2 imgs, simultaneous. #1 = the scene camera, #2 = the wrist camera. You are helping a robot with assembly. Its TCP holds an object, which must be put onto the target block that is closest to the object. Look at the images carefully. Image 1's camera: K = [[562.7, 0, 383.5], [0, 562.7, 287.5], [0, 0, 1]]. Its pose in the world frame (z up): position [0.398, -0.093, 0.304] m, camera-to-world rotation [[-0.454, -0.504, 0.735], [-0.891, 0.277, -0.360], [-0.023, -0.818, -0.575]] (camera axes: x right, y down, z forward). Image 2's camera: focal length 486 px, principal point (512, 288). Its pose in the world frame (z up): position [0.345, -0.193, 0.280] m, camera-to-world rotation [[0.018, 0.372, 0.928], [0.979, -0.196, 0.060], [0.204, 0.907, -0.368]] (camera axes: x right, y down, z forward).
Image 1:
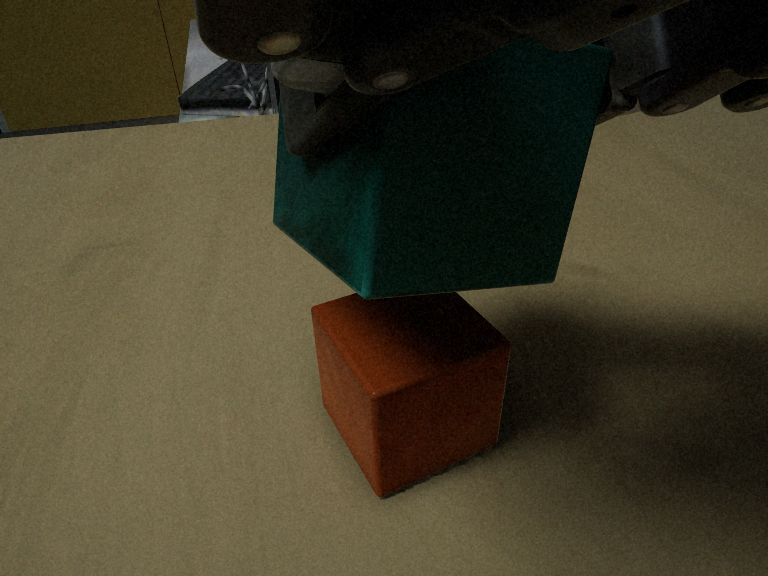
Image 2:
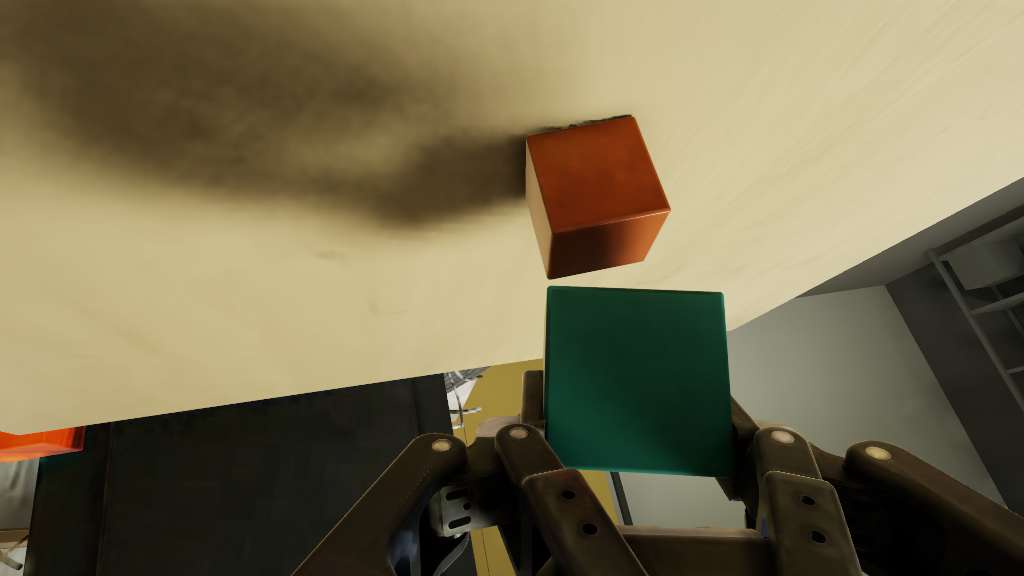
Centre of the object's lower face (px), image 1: (406, 253)
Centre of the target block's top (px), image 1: (406, 322)
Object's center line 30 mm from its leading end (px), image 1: (427, 125)
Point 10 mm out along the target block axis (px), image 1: (406, 291)
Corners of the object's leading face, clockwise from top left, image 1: (271, 225), (434, 223), (556, 285), (361, 302)
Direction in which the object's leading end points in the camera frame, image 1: [-0.14, 0.92, 0.35]
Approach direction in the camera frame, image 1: [0.02, 0.82, 0.57]
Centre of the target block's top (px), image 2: (604, 249)
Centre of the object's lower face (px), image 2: (621, 305)
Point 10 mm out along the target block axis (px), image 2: (612, 275)
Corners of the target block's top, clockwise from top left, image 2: (552, 233), (674, 209), (645, 262), (546, 282)
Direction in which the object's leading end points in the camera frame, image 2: [0.05, -0.97, 0.24]
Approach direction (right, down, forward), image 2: [-0.20, -0.91, 0.37]
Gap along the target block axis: 21 mm
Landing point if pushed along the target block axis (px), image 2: (603, 249)
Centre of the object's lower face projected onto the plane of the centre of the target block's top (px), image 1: (406, 322)
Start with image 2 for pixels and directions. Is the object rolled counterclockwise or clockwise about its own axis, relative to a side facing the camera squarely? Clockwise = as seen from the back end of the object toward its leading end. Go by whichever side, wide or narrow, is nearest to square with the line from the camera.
Clockwise
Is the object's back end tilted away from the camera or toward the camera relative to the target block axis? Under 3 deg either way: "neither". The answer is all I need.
Away
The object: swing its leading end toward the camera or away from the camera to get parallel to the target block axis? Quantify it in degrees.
Away, 4 deg
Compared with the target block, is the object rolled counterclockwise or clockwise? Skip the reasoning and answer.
Counterclockwise
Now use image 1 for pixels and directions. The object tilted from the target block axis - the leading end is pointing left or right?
Left
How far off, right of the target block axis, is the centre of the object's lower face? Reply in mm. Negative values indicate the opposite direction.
0
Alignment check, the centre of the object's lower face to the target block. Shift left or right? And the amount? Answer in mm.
0 mm
